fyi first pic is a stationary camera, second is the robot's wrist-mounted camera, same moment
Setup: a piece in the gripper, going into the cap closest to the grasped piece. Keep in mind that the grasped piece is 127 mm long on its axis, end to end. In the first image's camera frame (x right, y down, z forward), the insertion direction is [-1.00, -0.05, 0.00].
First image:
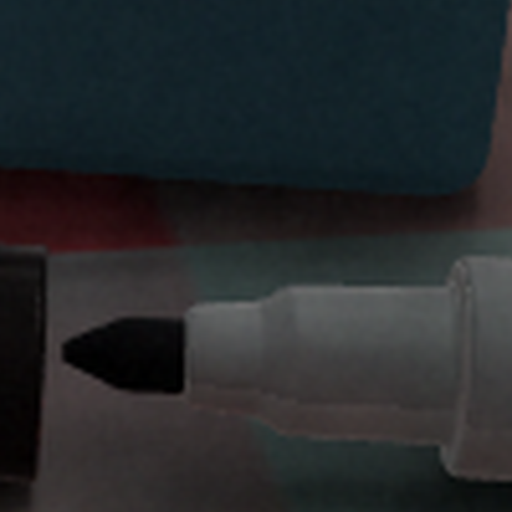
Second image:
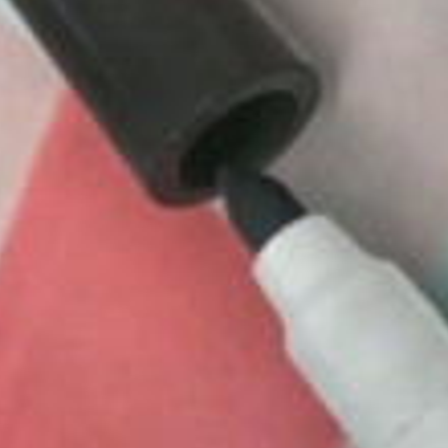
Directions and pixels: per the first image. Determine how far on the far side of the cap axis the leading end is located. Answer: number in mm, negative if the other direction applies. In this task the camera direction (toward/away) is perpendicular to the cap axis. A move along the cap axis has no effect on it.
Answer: -2.0
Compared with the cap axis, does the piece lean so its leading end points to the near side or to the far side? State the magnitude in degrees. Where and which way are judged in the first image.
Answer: 1 deg to the near side
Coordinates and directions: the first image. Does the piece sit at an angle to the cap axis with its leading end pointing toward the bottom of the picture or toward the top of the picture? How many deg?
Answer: 1 deg down
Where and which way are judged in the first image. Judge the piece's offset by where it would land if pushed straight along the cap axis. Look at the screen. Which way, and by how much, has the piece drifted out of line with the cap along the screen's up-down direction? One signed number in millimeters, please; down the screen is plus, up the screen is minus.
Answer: -0.9 mm
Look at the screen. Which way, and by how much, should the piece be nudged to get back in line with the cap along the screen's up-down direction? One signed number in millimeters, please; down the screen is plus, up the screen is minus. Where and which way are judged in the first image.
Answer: +0.9 mm
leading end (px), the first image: [63, 351]
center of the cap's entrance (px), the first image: [43, 363]
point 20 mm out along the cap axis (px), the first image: [336, 378]
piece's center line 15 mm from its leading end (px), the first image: [285, 360]
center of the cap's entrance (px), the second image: [239, 139]
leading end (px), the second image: [225, 165]
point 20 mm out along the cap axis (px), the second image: [394, 334]
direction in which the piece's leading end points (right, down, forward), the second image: [-0.64, -0.69, 0.34]
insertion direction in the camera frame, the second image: [-0.63, -0.70, 0.33]
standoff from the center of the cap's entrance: 1.3 mm
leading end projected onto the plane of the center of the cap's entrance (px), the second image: [215, 152]
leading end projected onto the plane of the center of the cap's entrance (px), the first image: [44, 350]
